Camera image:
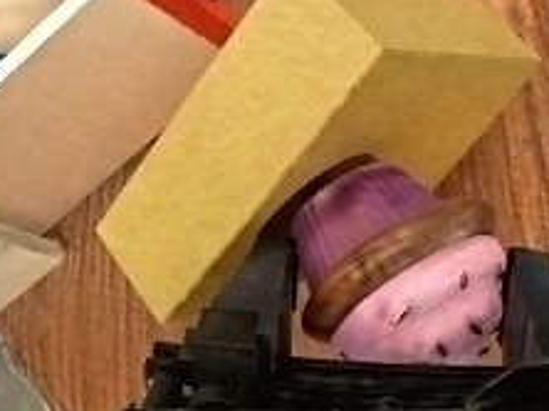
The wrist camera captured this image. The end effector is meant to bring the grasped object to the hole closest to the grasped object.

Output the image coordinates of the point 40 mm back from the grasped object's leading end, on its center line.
[436, 332]
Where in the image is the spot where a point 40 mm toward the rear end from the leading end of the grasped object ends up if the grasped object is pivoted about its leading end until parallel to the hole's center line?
[455, 319]
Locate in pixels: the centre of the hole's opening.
[316, 210]
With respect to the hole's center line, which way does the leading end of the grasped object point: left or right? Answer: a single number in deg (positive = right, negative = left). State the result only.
+8
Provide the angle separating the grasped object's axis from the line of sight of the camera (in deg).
70 degrees
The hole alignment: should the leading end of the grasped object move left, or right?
left
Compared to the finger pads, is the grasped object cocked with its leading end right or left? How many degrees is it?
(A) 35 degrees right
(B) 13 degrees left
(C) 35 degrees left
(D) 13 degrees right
C
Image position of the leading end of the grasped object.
[344, 198]
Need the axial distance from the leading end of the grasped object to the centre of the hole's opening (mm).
2.3 mm
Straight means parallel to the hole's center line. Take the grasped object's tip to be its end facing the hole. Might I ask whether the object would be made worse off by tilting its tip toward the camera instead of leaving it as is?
No
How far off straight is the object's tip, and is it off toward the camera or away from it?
3°, away from the camera
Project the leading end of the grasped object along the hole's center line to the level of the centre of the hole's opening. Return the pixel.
[338, 192]
